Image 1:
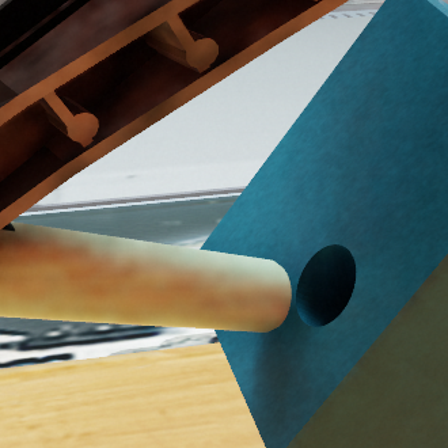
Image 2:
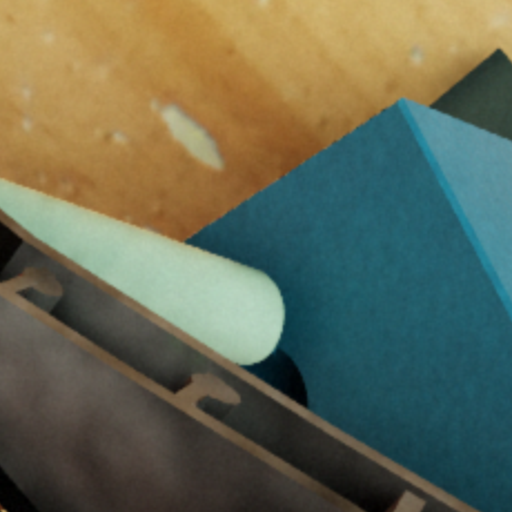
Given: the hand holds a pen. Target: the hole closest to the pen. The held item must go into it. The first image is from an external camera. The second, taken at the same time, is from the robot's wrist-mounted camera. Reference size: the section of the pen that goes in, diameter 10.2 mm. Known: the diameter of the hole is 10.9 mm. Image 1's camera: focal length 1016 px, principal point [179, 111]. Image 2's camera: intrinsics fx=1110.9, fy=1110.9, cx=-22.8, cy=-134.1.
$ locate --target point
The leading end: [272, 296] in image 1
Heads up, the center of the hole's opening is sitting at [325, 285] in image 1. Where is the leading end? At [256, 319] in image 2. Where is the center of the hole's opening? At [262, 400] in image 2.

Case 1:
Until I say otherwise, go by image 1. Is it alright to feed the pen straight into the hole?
Not yet. Swing the pen's rear end 13.7° toward the top of the picture and 2.4° to the far side, pivoting on its leading end. Shift the pen 4 mm toward the top of the picture and 6 mm to the near side. Then guide it straight in.

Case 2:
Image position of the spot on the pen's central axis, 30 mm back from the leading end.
[67, 275]

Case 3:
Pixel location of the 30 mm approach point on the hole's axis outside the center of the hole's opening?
[134, 198]

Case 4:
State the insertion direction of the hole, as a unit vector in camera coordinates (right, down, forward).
[0.79, 0.41, 0.46]

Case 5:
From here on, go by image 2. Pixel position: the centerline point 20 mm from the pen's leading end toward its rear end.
[97, 269]

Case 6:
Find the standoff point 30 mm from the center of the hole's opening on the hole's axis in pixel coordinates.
[50, 377]

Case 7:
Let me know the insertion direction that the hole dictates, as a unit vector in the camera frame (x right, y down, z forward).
[0.76, 0.34, 0.56]

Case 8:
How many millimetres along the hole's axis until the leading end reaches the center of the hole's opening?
2 mm

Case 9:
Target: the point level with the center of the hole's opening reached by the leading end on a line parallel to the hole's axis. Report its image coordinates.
[269, 321]

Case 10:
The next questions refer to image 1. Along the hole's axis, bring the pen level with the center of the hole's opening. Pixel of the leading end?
[284, 301]

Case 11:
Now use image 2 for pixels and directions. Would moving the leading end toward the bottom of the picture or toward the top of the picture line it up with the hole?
Down

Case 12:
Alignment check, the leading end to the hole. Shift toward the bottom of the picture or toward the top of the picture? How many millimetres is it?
Down, 8 mm
